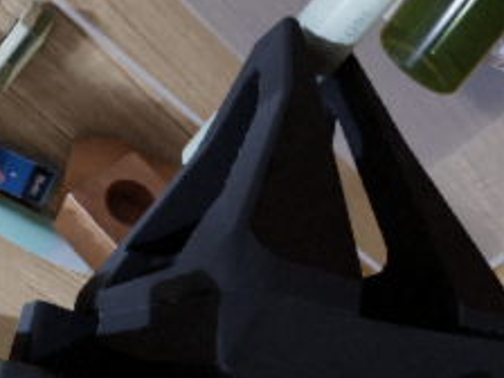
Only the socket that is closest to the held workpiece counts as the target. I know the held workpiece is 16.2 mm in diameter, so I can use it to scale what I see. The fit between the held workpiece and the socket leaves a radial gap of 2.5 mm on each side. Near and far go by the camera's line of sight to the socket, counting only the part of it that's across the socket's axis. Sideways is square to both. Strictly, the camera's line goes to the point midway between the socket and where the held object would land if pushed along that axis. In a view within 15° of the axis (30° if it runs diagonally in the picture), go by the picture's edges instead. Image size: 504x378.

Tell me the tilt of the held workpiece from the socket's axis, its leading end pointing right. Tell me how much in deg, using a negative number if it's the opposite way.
-3.5
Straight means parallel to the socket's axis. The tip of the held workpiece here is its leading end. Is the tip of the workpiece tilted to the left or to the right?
The tip is tilted to the left.
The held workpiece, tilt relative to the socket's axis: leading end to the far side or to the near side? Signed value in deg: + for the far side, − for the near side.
-7.1
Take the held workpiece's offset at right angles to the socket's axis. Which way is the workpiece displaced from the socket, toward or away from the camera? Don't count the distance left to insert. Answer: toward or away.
toward
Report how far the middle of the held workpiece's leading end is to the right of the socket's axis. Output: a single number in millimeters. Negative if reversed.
12.8
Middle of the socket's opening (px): [131, 202]
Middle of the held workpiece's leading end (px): [205, 166]
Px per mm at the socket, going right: 2.6
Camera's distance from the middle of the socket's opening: 22.0 cm
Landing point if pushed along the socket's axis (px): [136, 251]
